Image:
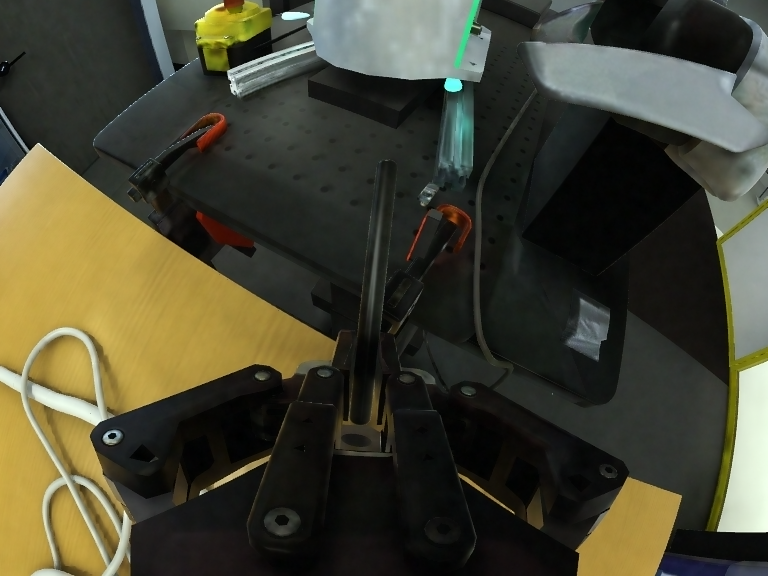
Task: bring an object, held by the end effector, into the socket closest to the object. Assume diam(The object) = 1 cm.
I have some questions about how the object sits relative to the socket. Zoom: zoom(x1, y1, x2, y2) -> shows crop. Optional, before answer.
zoom(310, 360, 430, 480)
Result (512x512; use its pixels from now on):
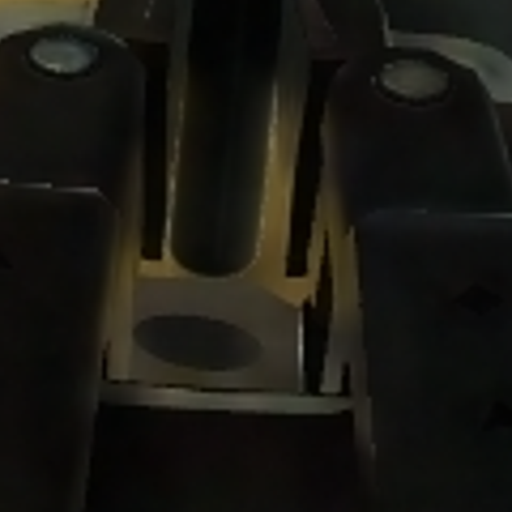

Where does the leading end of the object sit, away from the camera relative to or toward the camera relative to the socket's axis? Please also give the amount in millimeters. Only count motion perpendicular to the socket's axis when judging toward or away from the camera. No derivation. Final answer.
Away, 0.7 mm

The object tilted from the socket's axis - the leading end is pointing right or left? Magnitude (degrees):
Right, 3.4 degrees

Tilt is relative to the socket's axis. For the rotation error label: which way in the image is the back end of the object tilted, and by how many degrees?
Left, 3.4°

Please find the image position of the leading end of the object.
(211, 269)

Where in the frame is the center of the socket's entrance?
(197, 341)

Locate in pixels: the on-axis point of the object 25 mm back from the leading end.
(233, 50)

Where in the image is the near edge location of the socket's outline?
(193, 368)

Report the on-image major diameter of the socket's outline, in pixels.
132 px

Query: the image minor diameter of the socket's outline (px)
53 px

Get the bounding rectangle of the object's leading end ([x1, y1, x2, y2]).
[169, 254, 253, 285]

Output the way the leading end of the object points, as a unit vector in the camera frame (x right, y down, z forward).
[-0.11, 0.99, -0.04]

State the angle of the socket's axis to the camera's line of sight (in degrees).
65.4 degrees

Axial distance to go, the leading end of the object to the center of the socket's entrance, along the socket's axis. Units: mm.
8.7 mm

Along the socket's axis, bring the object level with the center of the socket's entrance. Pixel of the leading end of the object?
(199, 339)

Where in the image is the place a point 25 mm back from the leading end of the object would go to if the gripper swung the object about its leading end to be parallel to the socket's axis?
(247, 53)
